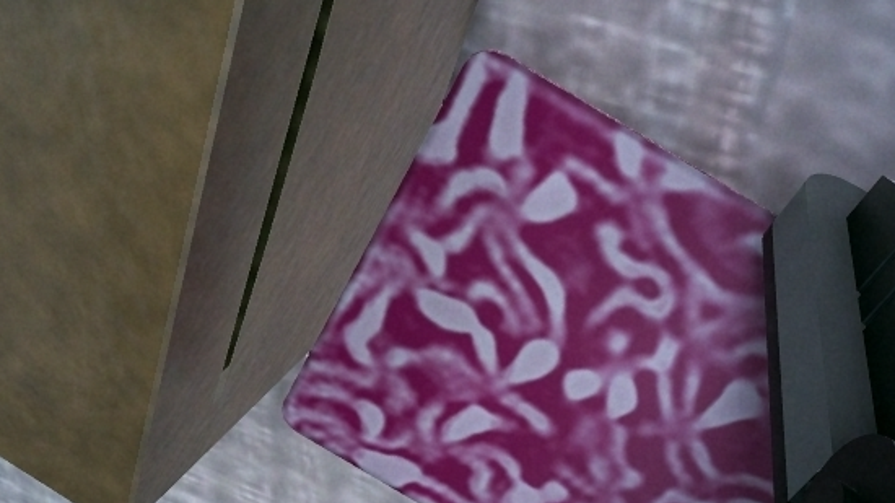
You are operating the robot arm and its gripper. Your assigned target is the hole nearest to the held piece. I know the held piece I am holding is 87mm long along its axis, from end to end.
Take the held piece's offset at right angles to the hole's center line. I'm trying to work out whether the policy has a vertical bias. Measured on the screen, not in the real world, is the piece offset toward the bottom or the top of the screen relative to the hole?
Bottom

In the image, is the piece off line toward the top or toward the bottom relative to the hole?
Toward the bottom

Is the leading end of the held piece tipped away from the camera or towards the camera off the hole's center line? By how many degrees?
12 degrees towards

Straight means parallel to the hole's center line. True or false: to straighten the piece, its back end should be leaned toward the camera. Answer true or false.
true

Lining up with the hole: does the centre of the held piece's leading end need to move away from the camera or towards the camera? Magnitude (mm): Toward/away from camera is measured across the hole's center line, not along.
6.6 mm towards

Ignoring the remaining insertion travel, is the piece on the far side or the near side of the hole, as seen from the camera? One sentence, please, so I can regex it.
It is on the far side.

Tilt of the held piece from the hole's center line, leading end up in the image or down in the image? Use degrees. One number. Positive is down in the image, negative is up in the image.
-1

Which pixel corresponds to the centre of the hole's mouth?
(285, 161)

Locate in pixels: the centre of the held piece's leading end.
(363, 251)

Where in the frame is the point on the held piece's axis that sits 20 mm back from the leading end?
(529, 348)

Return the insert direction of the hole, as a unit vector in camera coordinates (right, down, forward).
[-0.86, -0.49, 0.13]

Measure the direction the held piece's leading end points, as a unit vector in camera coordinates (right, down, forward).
[-0.86, -0.51, -0.07]

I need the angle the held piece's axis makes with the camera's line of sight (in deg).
87

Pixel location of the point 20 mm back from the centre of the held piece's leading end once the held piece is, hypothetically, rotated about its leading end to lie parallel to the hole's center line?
(530, 347)

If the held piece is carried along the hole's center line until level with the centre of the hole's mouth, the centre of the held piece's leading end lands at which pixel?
(284, 205)
